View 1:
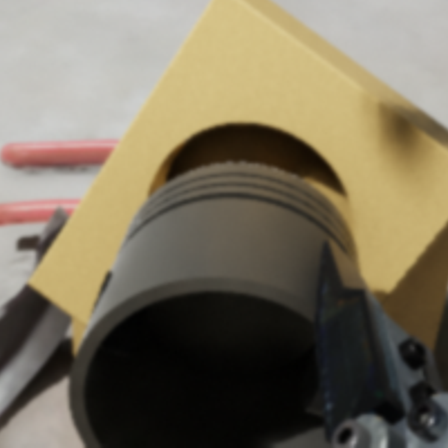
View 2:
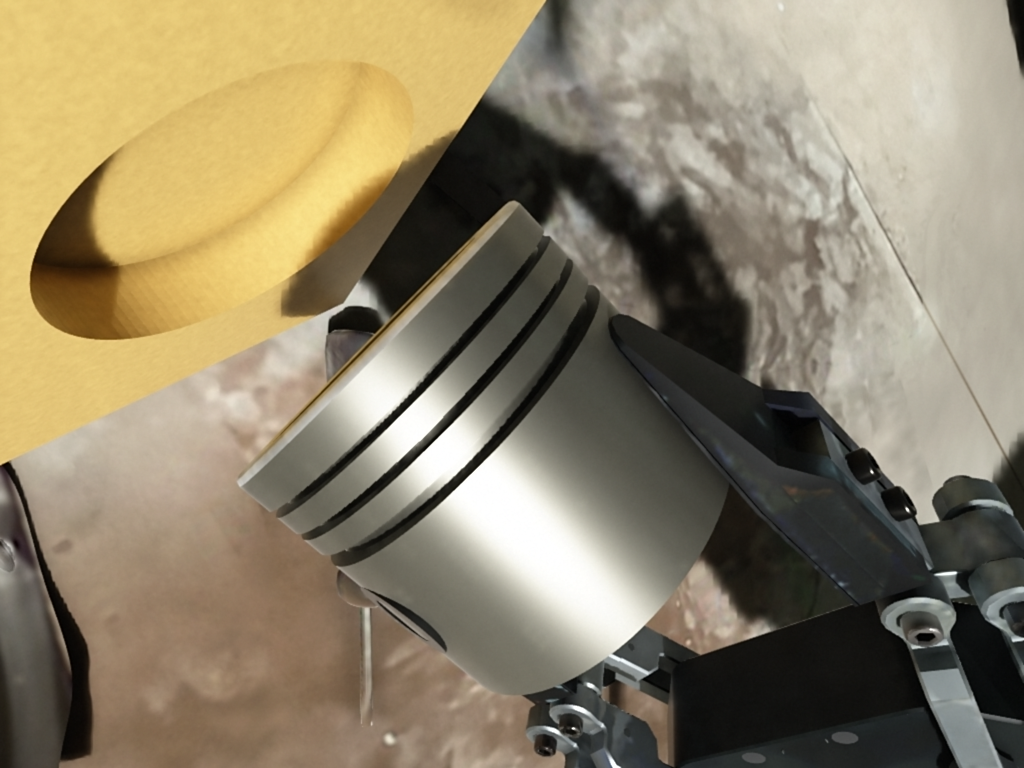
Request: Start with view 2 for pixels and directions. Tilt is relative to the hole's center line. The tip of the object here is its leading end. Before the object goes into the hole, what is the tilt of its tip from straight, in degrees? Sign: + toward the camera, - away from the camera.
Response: +11°
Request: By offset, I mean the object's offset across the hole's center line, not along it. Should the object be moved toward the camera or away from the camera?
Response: toward the camera
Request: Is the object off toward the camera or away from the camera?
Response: away from the camera
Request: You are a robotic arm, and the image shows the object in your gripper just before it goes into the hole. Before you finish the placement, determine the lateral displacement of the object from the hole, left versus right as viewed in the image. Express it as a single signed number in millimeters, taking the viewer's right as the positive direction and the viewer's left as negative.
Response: +4.7 mm
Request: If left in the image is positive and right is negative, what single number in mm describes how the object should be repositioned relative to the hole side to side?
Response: +4.7 mm
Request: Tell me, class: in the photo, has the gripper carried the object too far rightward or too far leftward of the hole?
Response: It has carried it too far rightward.
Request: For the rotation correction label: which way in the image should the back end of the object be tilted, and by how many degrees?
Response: Left, 10°
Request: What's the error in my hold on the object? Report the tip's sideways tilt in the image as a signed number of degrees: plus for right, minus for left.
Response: -10°
